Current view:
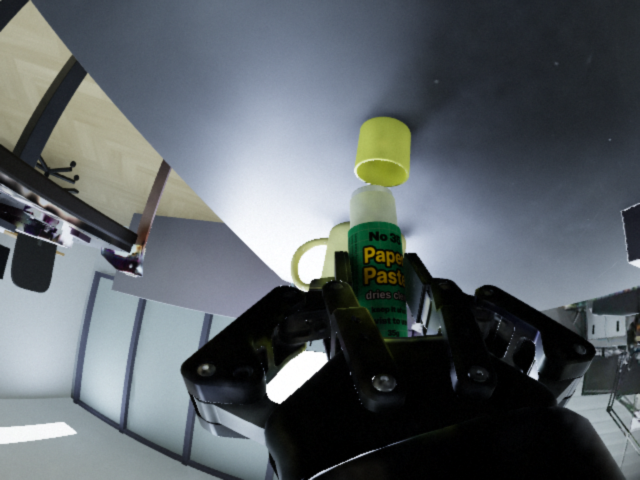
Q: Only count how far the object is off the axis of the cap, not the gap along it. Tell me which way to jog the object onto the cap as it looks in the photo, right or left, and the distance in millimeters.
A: Right, 4.2 millimeters
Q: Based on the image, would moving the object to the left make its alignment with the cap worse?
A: Yes
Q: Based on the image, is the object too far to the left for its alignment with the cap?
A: Yes
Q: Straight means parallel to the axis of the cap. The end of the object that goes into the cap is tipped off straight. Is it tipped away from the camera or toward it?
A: away
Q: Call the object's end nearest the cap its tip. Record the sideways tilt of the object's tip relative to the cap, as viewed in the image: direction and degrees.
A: Left, 9°
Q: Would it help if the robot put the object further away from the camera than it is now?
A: No
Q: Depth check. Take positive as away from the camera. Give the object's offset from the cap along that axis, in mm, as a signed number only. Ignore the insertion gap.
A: +18.5
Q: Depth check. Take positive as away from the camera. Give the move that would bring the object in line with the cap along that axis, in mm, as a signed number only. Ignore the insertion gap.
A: -18.5
